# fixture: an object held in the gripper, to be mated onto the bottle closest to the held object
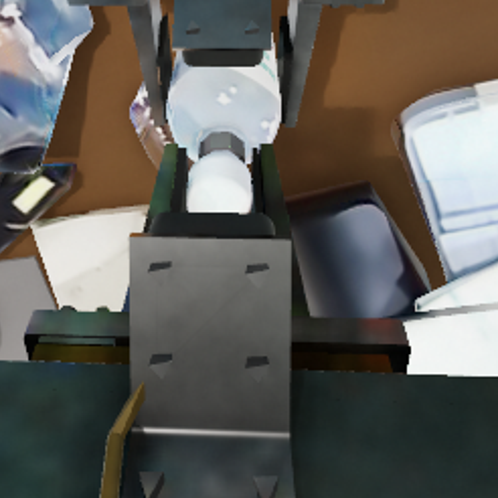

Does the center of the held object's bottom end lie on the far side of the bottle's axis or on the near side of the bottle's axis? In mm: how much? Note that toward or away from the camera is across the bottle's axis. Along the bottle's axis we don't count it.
3.0 mm to the far side

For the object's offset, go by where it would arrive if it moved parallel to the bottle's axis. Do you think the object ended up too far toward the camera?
No

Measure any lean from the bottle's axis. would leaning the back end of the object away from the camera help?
yes

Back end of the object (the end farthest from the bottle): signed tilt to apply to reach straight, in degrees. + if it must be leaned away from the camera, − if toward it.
8°

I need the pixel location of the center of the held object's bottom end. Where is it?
(219, 181)

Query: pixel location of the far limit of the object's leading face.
(218, 208)

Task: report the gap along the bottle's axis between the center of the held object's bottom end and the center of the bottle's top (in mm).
4.3

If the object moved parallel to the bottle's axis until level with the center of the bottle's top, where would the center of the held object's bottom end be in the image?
(219, 173)

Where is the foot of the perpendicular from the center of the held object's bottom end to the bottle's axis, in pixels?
(221, 174)

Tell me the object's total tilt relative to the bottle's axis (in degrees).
8
